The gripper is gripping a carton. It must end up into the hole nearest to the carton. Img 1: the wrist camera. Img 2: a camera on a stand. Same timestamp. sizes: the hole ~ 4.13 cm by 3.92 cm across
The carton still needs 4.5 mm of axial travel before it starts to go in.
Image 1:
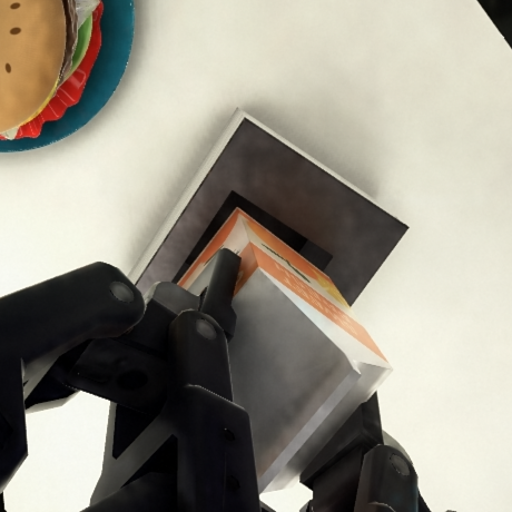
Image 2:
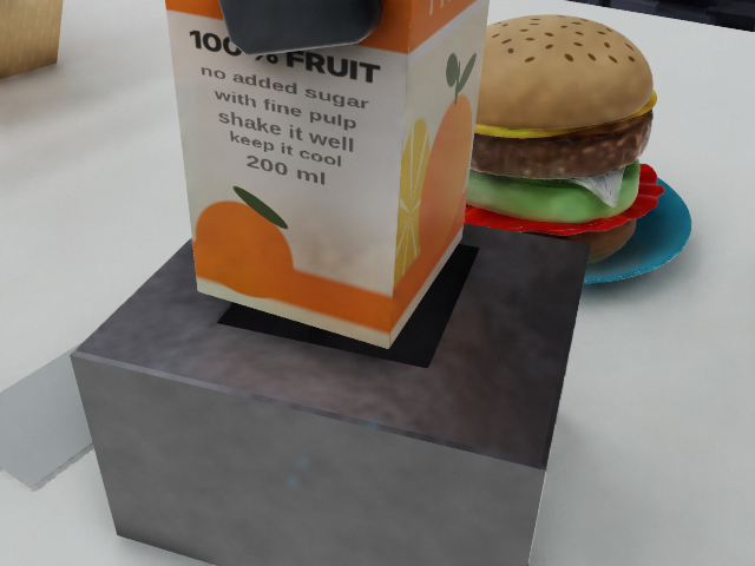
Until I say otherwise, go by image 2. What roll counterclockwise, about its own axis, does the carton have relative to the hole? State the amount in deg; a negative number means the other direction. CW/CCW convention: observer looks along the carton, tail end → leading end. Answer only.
-5
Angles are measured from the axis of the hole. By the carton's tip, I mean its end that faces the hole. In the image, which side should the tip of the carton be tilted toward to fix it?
Right
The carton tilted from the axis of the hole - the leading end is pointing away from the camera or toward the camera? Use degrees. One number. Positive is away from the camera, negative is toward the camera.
1
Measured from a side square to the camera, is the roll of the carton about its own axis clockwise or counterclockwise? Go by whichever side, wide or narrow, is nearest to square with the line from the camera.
Clockwise
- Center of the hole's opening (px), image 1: [251, 271]
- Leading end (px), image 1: [249, 285]
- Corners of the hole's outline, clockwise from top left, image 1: [232, 189], [334, 256], [268, 347], [167, 286]
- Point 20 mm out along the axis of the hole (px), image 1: [255, 290]
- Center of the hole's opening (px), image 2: [358, 282]
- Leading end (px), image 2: [338, 263]
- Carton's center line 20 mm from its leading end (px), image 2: [340, 167]
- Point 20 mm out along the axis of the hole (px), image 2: [357, 189]
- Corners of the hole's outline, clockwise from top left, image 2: [304, 216], [479, 247], [428, 369], [216, 323]
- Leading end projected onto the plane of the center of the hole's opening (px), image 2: [338, 282]
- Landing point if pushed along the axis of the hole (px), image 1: [248, 281]
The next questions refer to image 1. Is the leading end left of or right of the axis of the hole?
Left
